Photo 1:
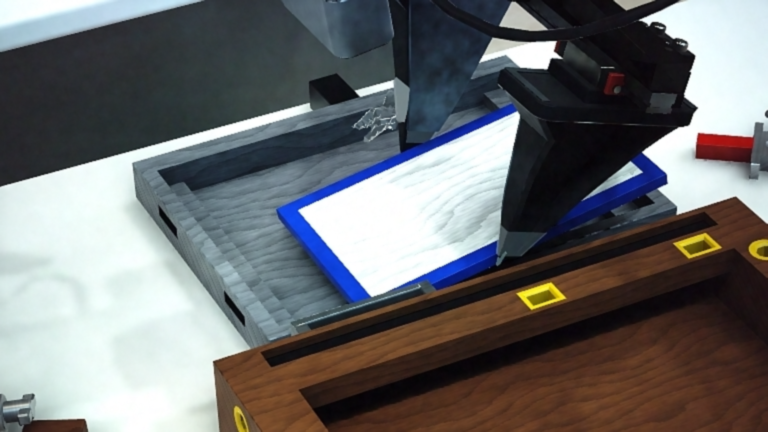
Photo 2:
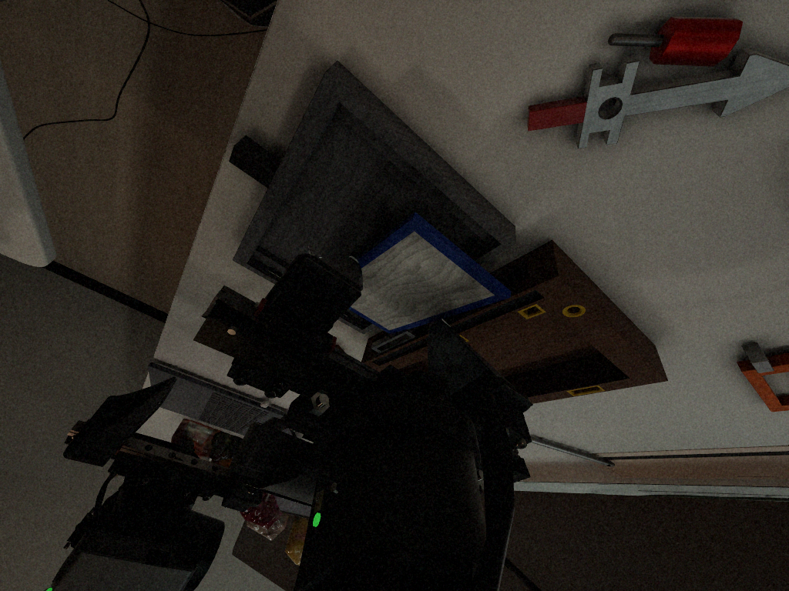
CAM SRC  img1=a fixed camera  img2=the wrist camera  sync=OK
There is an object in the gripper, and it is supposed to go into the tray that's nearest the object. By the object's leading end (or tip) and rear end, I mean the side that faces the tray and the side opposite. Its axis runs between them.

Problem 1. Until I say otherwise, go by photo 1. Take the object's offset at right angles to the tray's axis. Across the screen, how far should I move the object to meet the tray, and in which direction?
24.4 mm to the left

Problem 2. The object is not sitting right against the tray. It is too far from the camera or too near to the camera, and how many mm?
Too near to the camera, by 26.0 mm.

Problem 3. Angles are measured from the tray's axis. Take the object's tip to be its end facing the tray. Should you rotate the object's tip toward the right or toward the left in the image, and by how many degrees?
Toward the left, 8°

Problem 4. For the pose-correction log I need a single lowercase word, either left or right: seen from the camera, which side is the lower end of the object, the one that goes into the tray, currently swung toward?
right

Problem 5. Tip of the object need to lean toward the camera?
Yes
